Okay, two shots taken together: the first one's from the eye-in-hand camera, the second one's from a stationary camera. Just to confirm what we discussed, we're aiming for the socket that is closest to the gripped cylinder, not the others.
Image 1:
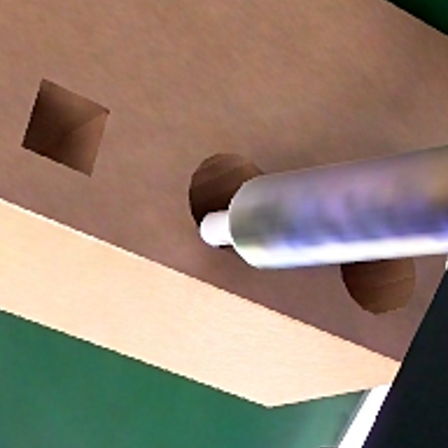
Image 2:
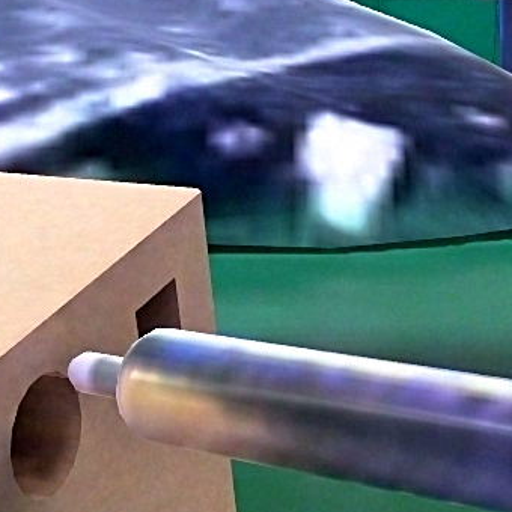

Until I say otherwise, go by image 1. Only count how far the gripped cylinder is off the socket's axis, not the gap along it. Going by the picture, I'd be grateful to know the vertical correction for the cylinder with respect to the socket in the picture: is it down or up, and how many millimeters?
Up, 1.9 mm
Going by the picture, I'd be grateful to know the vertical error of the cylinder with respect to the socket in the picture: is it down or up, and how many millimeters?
Down, 1.9 mm
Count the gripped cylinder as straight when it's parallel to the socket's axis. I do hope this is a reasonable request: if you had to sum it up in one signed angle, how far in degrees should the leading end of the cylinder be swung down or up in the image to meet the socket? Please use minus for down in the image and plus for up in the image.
-9.1°
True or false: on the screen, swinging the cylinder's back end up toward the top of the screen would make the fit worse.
False
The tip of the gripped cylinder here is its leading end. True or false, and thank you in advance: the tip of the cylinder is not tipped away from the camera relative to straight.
True
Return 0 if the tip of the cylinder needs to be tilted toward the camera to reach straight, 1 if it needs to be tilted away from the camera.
1
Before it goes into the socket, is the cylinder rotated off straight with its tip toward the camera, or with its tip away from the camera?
It's rotated with its tip toward the camera.
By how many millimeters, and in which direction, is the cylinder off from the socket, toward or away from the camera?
6.5 mm toward the camera
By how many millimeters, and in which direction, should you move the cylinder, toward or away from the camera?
6.5 mm away from the camera
